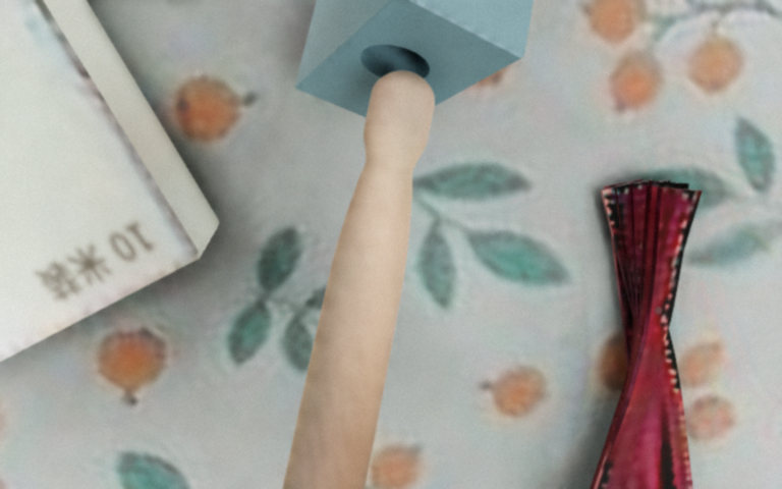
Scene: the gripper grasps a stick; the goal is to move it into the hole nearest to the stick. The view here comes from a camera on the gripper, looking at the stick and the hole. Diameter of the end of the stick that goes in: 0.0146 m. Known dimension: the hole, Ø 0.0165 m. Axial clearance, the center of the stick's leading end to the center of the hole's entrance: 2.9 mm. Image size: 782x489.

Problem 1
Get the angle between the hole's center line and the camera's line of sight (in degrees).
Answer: 62 degrees
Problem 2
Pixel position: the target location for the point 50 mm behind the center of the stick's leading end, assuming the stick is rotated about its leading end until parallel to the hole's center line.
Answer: (363, 284)
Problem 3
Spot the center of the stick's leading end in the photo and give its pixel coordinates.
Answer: (408, 73)
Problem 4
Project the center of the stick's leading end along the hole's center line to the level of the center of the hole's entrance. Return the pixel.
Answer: (410, 62)
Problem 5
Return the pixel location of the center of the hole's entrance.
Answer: (394, 64)
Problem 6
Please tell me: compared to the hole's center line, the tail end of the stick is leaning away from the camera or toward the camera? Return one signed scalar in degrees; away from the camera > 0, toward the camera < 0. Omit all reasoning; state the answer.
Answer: 3
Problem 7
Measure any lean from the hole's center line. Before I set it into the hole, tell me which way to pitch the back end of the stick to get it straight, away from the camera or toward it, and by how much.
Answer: Toward the camera by 3°
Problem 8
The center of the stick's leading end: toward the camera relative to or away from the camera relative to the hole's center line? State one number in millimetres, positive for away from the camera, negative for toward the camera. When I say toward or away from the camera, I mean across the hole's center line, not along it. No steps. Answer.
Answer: -2.4
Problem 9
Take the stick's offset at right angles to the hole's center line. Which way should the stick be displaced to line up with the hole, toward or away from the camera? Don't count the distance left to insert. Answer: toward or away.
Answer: away
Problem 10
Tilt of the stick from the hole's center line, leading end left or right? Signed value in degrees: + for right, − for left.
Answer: 0
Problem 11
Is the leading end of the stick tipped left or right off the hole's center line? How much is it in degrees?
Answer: 0 degrees
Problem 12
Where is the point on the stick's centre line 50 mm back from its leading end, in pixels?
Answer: (364, 286)
